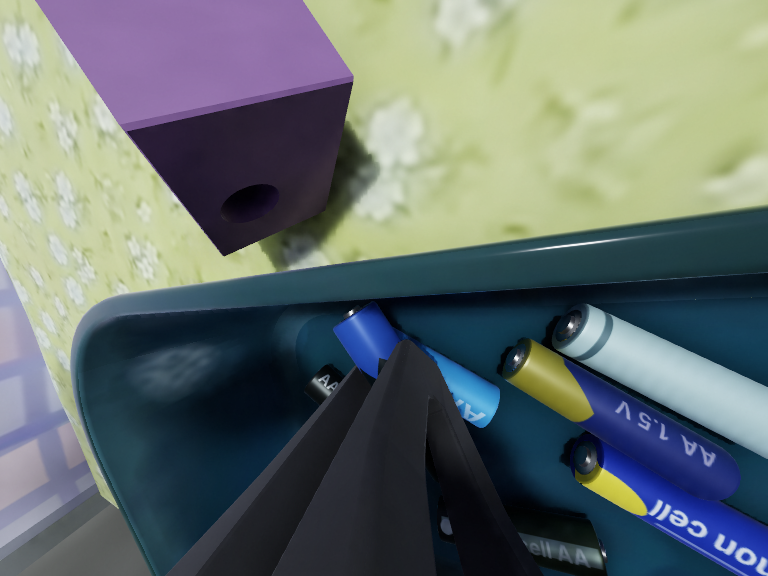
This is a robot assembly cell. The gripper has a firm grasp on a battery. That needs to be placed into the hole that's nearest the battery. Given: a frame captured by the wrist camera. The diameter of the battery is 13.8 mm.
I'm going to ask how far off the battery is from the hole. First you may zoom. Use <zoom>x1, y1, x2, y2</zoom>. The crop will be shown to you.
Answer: <zoom>100, 110, 400, 410</zoom>
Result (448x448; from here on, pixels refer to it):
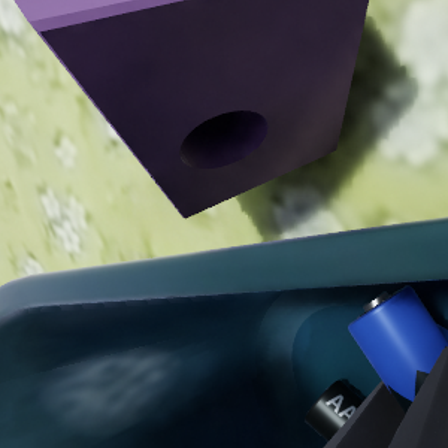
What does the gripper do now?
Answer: Move the battery 6 mm left and 5 mm towards the camera. Then push it straight in.
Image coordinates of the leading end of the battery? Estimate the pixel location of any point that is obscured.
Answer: (373, 298)
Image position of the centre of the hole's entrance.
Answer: (226, 141)
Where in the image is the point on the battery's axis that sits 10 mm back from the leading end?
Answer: (404, 343)
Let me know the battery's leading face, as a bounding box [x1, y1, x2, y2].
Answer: [344, 279, 402, 317]
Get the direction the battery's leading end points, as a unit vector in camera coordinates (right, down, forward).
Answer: [-0.56, -0.83, 0.01]
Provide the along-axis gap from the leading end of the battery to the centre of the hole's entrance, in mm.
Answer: 36
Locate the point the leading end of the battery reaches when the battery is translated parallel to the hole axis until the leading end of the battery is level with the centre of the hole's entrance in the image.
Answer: (265, 137)
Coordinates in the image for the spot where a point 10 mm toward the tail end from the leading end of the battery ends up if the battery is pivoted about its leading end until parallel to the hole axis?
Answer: (404, 343)
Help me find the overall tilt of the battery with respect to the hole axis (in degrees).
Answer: 0
